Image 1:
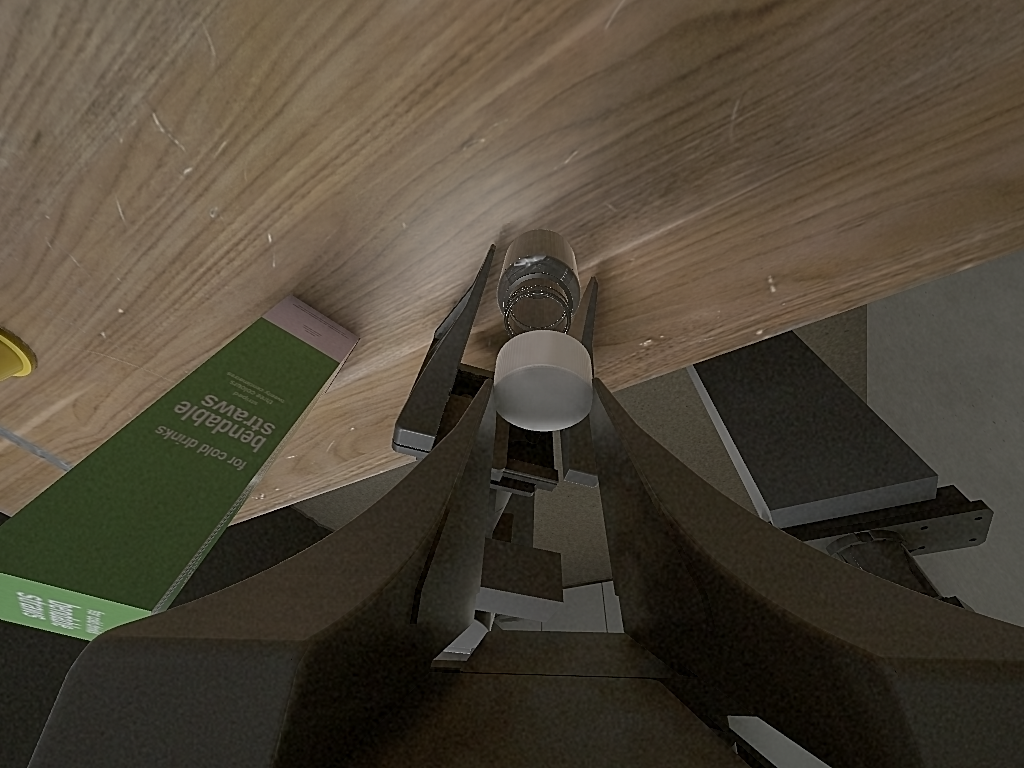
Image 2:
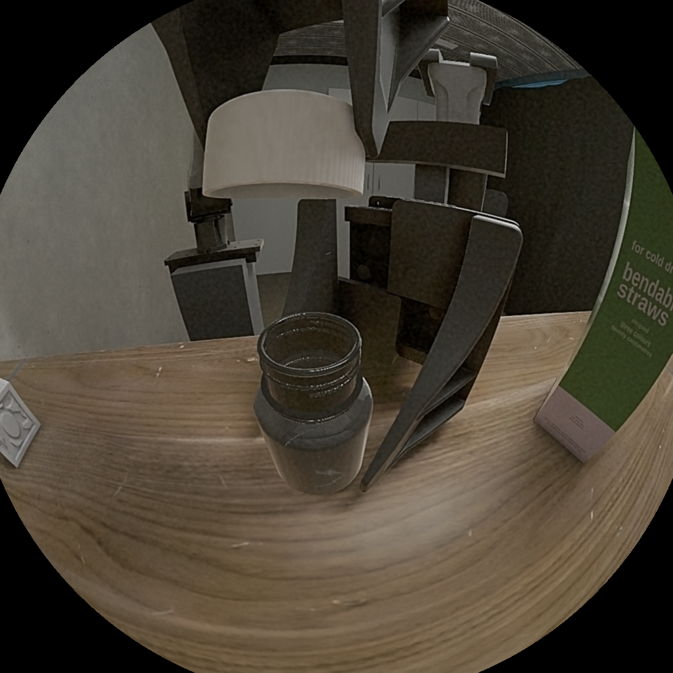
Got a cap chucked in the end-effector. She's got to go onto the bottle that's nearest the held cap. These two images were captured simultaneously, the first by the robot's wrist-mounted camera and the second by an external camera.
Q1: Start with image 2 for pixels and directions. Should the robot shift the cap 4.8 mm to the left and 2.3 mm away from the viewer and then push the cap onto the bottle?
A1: No. That move goes the wrong way. Swing the cap's tail end 4 degrees to the left and 8 degrees toward the viewer, pivoting on its leading end. Move the cap 4.8 mm to the right and 2.3 mm away from the viewer. Then push it straight on.
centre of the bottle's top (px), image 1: [537, 322]
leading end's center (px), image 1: [543, 366]
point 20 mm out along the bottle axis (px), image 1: [536, 344]
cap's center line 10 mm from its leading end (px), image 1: [542, 385]
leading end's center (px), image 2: [282, 192]
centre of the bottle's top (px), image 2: [308, 336]
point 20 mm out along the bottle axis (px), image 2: [305, 276]
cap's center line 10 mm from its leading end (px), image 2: [285, 153]
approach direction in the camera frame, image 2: [-0.01, 0.82, 0.57]
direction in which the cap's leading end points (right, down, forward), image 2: [-0.07, 0.89, 0.44]
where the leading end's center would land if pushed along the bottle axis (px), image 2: [293, 342]
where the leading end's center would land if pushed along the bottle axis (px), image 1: [543, 315]
